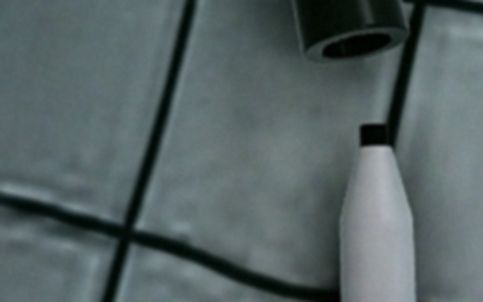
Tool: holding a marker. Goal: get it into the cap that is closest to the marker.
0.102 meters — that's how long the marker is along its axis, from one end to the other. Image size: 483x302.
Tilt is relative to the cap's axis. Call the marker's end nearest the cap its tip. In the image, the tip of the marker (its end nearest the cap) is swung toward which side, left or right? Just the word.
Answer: right

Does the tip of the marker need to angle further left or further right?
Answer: Further left

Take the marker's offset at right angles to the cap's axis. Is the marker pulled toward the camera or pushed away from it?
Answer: pulled

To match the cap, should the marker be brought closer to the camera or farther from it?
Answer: Farther

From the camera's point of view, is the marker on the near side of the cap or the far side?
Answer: The near side.
